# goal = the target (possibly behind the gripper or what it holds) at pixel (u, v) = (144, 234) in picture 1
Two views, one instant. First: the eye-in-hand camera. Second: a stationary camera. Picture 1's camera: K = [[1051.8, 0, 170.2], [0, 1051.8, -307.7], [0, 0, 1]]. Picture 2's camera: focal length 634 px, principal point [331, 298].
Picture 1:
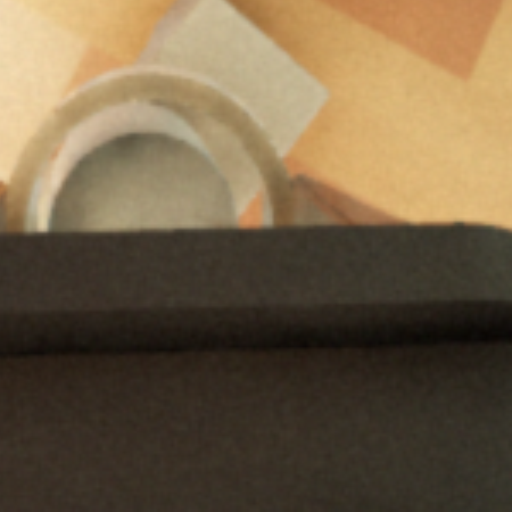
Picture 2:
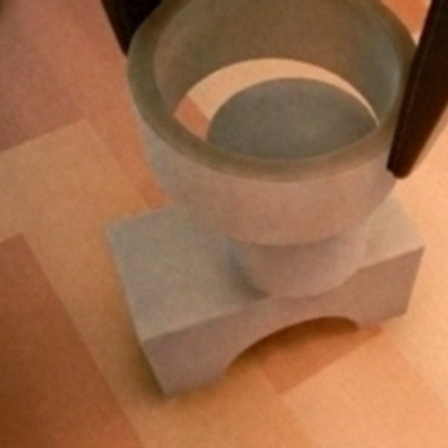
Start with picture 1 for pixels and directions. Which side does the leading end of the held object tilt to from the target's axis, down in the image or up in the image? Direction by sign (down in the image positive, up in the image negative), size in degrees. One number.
3
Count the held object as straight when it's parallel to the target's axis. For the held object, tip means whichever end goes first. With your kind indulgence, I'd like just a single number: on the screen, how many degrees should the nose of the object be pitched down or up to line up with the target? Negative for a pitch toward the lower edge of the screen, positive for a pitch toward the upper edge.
+3°
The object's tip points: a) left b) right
b
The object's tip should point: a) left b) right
a
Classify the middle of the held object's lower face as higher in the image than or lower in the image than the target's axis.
Higher
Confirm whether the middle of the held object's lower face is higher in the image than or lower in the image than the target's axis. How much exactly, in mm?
Higher, 4 mm
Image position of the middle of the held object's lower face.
[150, 208]
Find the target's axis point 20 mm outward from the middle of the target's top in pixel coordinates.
[154, 278]
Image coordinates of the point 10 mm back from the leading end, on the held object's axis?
[150, 223]
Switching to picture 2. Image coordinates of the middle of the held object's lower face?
[277, 136]
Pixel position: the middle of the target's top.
[294, 135]
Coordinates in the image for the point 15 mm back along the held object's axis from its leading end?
[278, 61]
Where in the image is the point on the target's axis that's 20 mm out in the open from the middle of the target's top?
[293, 28]
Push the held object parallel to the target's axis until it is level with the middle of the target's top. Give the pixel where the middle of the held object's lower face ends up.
[278, 151]
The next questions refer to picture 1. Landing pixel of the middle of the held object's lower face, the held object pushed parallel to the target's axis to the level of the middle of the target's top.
[148, 202]
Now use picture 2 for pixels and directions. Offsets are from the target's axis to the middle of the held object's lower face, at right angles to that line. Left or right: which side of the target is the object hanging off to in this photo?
left
